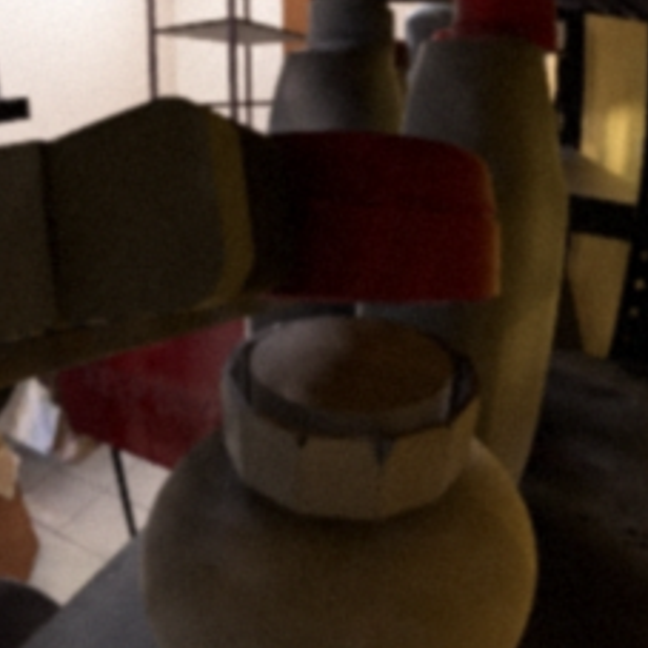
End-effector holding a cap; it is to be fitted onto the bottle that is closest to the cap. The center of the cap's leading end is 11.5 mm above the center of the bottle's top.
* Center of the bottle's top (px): (351, 357)
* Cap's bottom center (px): (340, 286)
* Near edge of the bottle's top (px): (350, 412)
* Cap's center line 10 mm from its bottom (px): (342, 217)
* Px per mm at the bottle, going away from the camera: 3.0
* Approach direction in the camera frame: [0.02, 0.92, 0.40]
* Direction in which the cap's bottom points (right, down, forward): [-0.02, 0.99, 0.15]
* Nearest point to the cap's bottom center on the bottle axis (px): (354, 286)
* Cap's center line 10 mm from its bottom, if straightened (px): (342, 218)
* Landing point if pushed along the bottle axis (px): (338, 358)
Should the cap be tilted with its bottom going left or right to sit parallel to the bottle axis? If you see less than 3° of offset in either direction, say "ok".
ok
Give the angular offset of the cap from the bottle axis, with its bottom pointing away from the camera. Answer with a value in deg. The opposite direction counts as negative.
-15
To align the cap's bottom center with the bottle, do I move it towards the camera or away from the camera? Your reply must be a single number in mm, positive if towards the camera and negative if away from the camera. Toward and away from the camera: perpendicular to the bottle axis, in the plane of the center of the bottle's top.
-0.5
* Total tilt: 15°
